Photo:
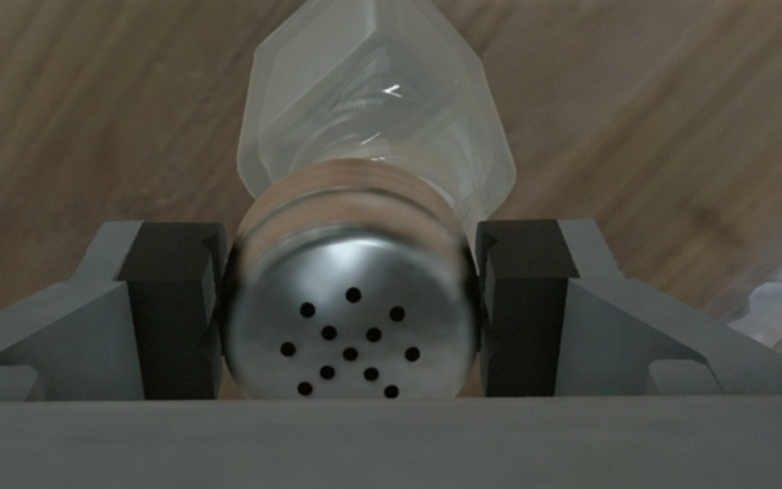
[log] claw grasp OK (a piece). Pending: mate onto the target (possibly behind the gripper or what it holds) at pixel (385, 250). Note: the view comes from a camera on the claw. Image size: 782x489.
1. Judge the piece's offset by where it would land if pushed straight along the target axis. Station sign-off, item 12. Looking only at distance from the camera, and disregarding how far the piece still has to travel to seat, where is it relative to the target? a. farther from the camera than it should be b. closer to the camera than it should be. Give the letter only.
b
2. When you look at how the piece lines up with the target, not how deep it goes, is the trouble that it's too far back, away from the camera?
No
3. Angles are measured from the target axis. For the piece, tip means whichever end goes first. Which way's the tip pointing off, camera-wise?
Away from the camera.
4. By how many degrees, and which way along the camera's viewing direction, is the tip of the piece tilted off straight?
7° away from the camera
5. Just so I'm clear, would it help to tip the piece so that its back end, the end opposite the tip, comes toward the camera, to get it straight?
No
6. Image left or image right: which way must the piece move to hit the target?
Image right
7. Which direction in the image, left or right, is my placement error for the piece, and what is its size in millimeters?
Left, 4.8 mm
